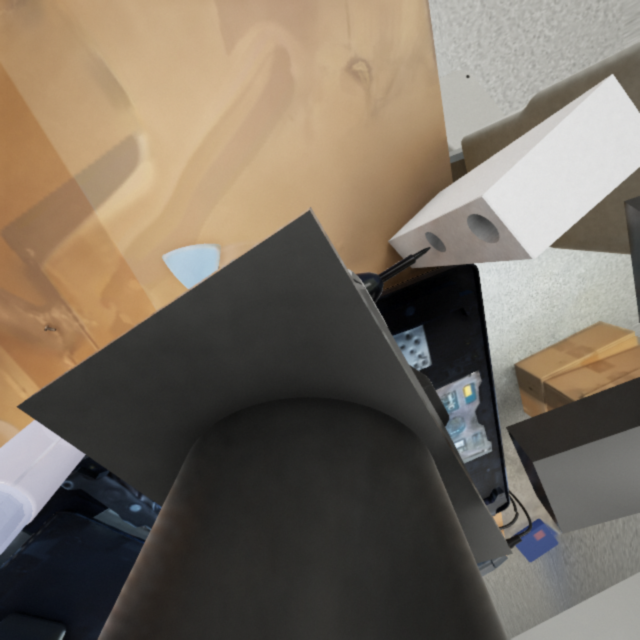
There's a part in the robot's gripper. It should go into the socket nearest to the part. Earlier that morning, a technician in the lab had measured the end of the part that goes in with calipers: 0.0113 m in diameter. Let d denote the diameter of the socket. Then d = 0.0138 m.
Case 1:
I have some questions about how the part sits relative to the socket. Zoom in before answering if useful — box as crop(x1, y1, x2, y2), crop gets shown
crop(340, 200, 480, 340)
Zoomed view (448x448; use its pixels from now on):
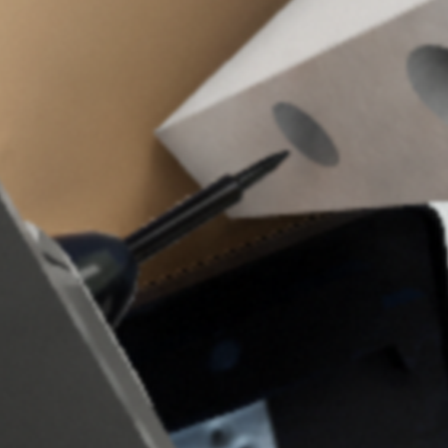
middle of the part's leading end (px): [288, 151]
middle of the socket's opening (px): [305, 135]
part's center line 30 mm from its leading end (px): [123, 256]
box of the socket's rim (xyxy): [272, 102, 339, 167]
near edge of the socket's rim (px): [318, 123]
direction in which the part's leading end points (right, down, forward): [0.84, -0.53, -0.10]
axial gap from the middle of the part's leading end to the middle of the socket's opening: 4 mm
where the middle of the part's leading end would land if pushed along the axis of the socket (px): [310, 131]

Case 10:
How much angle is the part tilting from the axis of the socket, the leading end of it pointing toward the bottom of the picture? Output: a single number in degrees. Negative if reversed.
11.0

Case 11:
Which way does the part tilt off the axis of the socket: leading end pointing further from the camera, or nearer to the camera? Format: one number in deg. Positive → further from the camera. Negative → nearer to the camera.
1.0
